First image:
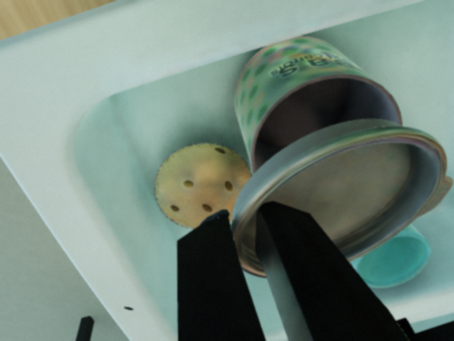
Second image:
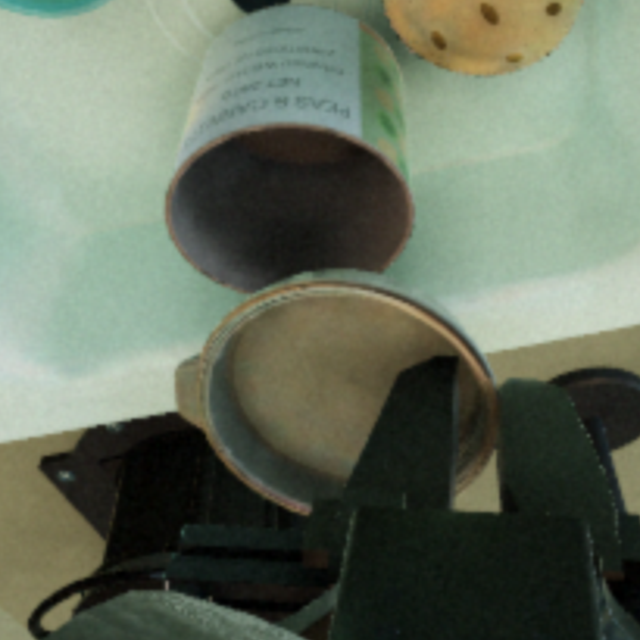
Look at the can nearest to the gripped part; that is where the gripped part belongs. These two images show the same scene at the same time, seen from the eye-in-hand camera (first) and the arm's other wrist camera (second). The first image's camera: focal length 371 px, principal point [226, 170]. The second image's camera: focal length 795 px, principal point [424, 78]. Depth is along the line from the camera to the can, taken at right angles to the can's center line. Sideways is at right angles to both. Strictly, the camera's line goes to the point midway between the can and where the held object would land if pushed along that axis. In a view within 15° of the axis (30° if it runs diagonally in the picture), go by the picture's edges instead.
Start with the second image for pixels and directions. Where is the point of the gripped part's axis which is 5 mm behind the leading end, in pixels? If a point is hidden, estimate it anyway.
[348, 397]

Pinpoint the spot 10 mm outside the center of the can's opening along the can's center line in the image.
[289, 249]

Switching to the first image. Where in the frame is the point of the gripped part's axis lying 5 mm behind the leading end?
[332, 208]

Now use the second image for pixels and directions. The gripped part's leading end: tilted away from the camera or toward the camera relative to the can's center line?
away

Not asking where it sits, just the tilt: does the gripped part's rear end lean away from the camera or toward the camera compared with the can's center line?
toward

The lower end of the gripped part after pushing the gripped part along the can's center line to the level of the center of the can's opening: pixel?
[351, 242]

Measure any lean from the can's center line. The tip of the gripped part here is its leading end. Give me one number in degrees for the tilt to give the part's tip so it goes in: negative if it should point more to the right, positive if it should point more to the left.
+11°

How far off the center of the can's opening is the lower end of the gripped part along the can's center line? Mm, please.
40.9 mm

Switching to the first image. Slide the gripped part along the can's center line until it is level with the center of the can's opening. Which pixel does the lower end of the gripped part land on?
[291, 132]

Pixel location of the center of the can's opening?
[326, 148]

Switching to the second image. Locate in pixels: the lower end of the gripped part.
[352, 380]

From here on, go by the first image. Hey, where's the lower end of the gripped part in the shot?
[324, 195]

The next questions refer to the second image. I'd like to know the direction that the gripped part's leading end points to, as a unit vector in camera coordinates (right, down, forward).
[0.08, -0.36, 0.93]

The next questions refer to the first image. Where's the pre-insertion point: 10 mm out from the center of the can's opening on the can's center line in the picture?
[334, 161]

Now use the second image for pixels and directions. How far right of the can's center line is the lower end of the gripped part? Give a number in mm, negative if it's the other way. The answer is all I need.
15.5

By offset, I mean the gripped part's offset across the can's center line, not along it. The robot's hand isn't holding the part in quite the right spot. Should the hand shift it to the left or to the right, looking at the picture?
It should shift it to the left.

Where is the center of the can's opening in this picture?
[291, 219]

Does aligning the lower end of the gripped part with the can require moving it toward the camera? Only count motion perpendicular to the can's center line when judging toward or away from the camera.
yes

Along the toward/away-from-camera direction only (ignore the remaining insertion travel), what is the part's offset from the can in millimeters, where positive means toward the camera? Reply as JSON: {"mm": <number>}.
{"mm": -7.9}

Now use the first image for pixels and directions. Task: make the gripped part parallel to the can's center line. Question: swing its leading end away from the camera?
yes

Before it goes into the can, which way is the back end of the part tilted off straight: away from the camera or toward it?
The back end is tilted 17° away from the camera.
